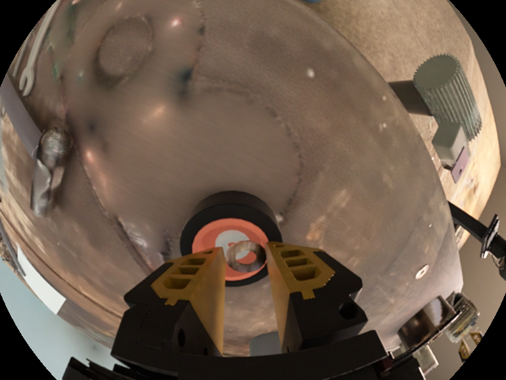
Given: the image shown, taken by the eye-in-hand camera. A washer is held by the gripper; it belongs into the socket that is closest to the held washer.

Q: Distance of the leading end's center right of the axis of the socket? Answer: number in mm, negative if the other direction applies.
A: +9.6

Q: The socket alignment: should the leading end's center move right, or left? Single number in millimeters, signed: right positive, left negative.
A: -9.6

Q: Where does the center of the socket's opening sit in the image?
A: (231, 254)

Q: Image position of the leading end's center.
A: (246, 256)

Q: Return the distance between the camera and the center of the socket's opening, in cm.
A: 12.3 cm

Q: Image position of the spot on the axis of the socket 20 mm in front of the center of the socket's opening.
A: (230, 277)

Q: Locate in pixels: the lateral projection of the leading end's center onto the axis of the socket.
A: (231, 255)

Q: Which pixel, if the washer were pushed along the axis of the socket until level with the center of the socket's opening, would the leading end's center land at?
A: (246, 255)

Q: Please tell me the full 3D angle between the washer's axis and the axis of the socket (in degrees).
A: 2.6°

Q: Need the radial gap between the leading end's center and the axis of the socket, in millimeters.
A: 9.6 mm
